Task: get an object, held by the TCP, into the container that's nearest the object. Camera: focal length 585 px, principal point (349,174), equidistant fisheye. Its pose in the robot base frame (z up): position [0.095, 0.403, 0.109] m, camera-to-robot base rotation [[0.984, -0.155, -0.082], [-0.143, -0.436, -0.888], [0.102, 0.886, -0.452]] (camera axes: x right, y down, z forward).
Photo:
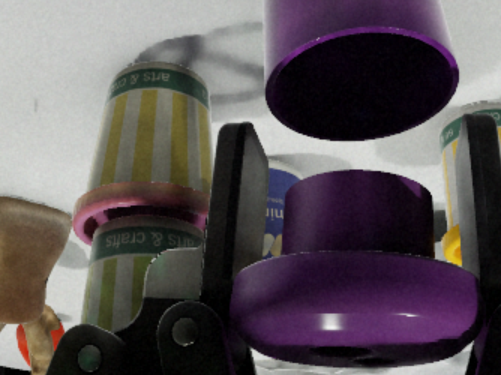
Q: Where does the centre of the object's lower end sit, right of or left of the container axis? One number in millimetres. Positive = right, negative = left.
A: -4
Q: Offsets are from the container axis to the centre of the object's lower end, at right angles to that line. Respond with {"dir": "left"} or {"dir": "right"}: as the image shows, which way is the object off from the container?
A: {"dir": "left"}
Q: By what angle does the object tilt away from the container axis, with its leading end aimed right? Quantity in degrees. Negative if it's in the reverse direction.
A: 7
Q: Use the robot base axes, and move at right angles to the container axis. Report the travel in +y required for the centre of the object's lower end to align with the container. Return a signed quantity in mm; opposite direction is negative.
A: 0
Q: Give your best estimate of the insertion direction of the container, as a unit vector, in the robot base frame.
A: [0.00, 0.00, -1.00]
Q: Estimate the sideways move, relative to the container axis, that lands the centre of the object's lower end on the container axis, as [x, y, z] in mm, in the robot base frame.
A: [3.8, -0.4, 0.0]
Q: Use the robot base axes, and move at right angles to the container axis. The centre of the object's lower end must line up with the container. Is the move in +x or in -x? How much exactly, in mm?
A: +x, 4 mm
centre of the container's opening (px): (363,92)
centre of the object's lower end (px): (358,203)
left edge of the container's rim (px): (273,104)
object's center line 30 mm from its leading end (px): (355,356)
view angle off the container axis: 55°
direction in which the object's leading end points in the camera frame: [0.02, -0.89, 0.45]
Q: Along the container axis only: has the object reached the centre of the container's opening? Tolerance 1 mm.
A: no
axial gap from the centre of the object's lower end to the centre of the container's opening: 26 mm
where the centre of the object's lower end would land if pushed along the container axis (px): (345,94)
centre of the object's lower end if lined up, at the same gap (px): (378,201)
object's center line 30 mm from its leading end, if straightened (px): (376,354)
